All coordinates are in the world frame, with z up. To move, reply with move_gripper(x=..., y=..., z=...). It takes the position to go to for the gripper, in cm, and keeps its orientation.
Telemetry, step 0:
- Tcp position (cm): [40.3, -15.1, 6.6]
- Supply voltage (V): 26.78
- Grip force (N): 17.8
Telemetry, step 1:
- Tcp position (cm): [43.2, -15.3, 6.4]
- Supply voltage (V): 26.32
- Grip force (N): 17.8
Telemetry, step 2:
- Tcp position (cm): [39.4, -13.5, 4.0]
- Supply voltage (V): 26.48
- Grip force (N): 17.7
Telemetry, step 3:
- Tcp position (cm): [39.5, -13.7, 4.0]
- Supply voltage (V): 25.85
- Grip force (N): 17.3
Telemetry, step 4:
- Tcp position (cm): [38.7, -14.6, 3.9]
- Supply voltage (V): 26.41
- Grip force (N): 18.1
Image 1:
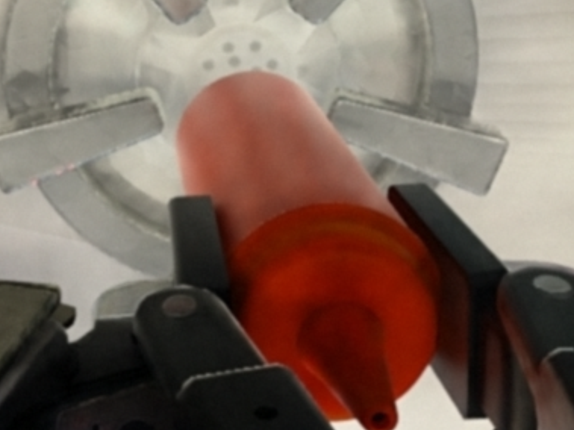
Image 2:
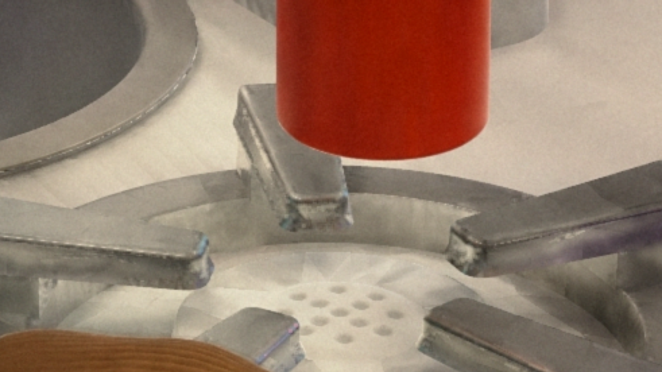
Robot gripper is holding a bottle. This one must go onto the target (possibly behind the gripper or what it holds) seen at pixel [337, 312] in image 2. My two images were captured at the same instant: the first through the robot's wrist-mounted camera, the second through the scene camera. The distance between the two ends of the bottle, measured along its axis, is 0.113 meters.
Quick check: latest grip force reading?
18.1 N
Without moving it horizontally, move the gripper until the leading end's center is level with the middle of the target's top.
move_gripper(x=38.7, y=-14.6, z=0.3)
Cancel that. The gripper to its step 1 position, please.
move_gripper(x=43.2, y=-15.3, z=6.4)
